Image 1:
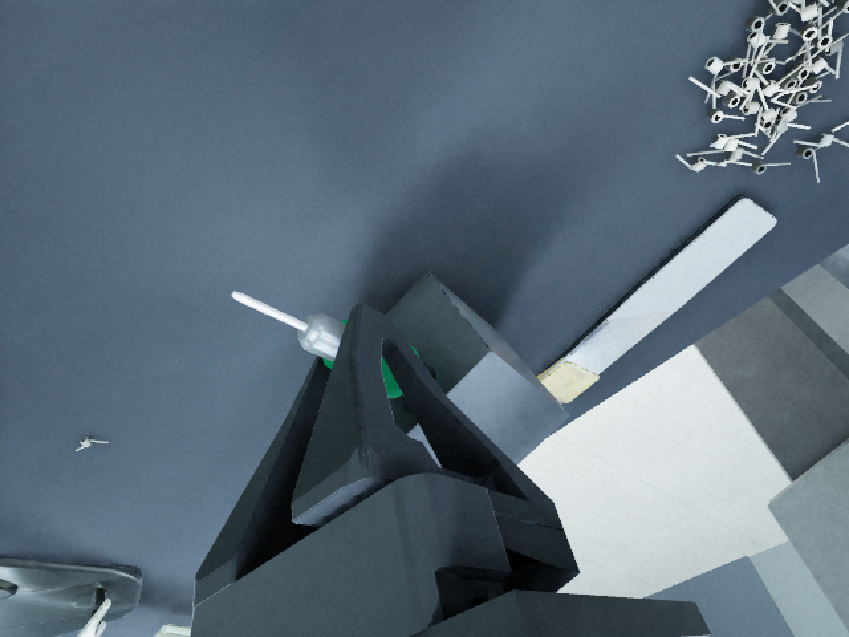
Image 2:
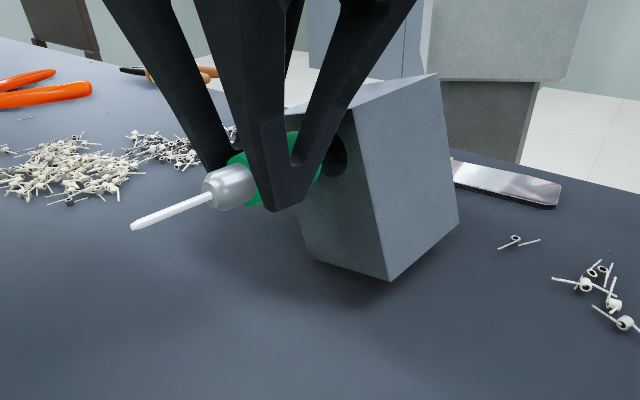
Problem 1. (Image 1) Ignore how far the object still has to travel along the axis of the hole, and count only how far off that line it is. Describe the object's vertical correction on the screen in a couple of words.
Move it down

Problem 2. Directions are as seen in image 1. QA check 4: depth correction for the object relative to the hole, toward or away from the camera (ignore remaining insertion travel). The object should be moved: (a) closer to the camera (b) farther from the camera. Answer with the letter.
b

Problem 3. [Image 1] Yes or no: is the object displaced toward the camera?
Yes

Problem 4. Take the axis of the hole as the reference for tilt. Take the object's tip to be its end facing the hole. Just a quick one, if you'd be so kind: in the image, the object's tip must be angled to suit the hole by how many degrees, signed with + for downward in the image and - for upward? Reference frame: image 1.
+7°

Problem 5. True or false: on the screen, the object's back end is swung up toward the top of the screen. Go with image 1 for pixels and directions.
False
